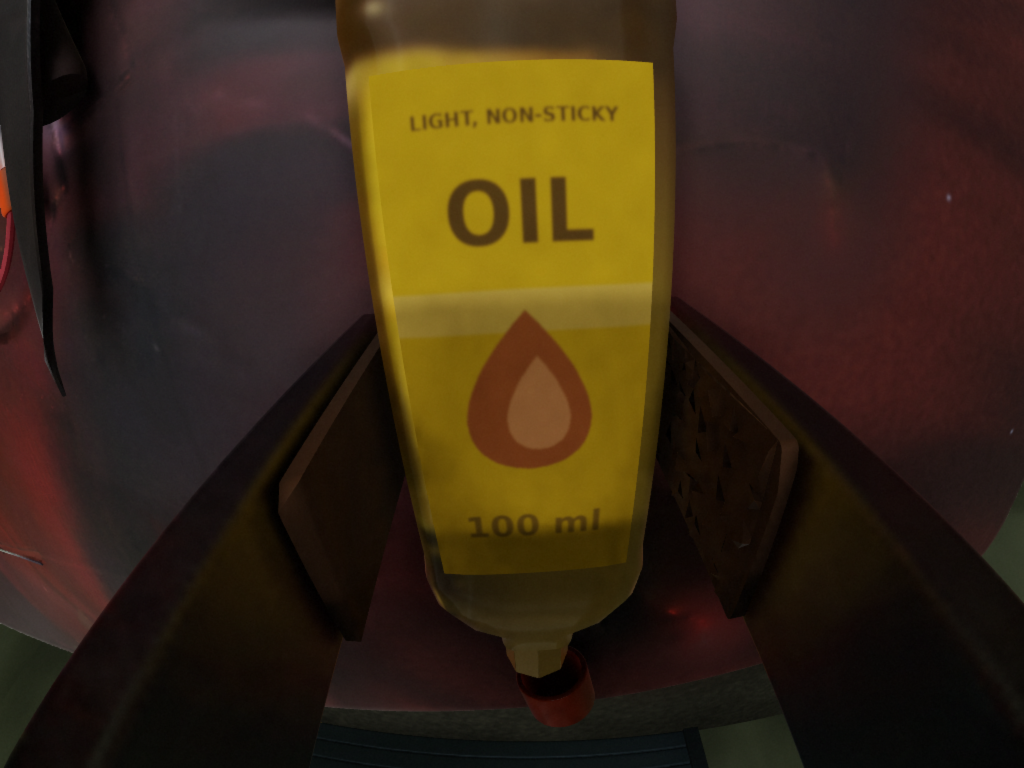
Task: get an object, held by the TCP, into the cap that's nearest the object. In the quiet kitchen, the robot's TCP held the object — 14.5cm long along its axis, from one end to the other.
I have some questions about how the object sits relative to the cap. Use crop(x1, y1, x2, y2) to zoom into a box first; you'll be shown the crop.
crop(400, 488, 680, 768)
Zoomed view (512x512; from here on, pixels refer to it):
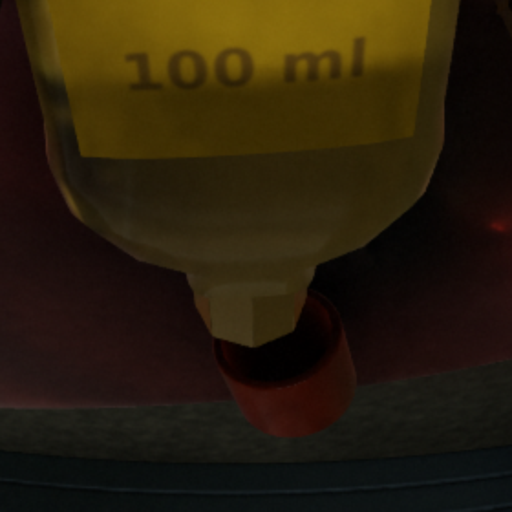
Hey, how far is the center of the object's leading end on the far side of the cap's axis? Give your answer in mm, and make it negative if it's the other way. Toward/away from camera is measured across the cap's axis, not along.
-1
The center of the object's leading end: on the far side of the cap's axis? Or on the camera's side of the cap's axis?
camera's side
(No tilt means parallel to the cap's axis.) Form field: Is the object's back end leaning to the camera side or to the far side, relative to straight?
The back end leans 6° to the camera side.
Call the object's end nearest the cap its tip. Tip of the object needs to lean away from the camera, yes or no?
No
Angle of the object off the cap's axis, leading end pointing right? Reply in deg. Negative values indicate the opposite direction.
-10
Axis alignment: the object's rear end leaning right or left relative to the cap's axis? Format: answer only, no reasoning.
right
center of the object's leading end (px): (250, 301)
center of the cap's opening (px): (275, 334)
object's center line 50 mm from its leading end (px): (241, 55)
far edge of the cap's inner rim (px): (259, 294)
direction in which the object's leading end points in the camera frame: [0.05, 0.88, 0.46]
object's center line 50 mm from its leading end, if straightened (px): (154, 46)
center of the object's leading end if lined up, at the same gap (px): (259, 291)
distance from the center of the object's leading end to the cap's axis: 2 mm
